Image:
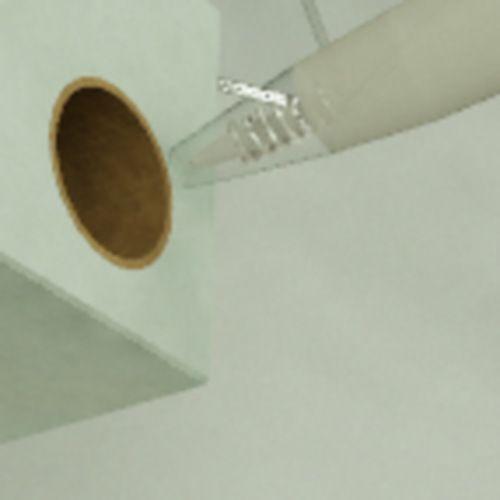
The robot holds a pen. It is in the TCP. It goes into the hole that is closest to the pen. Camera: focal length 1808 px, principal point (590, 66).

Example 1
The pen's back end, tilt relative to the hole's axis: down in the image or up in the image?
Up
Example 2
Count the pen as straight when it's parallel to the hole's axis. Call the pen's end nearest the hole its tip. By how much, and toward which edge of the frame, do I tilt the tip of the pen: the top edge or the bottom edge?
5.4° toward the top edge
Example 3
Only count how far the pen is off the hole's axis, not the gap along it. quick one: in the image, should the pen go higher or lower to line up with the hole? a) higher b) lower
a
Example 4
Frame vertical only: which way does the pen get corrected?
Toward the top
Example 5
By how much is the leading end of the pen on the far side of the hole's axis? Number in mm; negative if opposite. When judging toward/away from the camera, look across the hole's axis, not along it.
+4.4
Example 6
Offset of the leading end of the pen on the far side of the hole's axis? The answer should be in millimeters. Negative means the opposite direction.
+4.4
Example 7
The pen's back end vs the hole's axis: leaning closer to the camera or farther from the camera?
Farther
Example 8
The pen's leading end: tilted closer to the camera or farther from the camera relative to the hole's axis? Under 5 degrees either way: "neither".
Closer
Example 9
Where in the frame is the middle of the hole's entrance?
(113, 172)
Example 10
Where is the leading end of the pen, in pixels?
(177, 170)
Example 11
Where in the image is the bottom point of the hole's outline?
(143, 258)
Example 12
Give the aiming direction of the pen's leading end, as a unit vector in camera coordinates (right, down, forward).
[-0.91, 0.40, 0.06]
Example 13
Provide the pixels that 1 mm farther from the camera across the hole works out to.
7.0
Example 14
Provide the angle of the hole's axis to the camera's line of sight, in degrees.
58.2
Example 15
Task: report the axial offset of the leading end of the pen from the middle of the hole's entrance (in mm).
2.8
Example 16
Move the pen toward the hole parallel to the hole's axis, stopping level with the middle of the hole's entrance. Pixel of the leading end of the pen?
(147, 179)
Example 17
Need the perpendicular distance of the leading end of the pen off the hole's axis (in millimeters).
4.6
